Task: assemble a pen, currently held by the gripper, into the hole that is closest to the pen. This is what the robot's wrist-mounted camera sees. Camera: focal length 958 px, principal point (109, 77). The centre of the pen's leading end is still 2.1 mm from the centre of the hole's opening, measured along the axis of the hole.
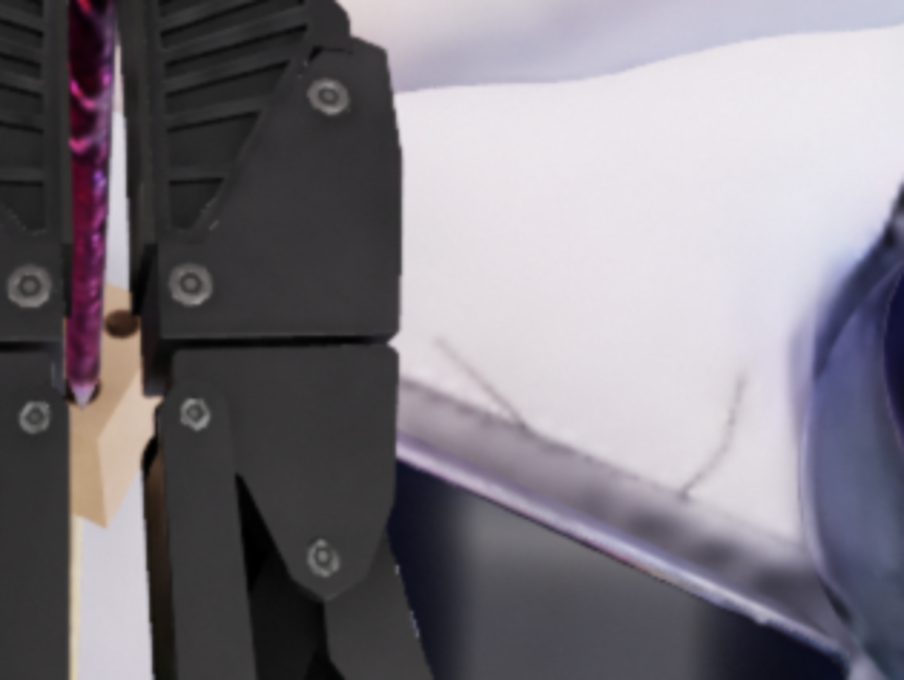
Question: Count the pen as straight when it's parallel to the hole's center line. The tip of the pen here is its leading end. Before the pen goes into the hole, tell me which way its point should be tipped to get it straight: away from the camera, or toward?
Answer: Toward
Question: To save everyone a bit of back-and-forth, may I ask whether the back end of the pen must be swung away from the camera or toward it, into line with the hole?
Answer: Away
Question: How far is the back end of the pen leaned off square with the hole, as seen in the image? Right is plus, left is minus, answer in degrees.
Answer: 5°
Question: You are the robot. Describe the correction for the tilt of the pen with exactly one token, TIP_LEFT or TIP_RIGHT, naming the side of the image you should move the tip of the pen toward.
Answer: TIP_RIGHT
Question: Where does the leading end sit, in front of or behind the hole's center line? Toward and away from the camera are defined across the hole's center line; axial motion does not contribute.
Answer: in front
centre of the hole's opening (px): (80, 388)
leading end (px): (81, 409)
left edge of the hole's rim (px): (62, 390)
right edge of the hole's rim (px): (98, 385)
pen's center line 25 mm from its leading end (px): (83, 342)
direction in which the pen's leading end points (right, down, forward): [-0.03, 0.80, 0.60]
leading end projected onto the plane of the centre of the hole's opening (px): (82, 414)
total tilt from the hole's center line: 6°
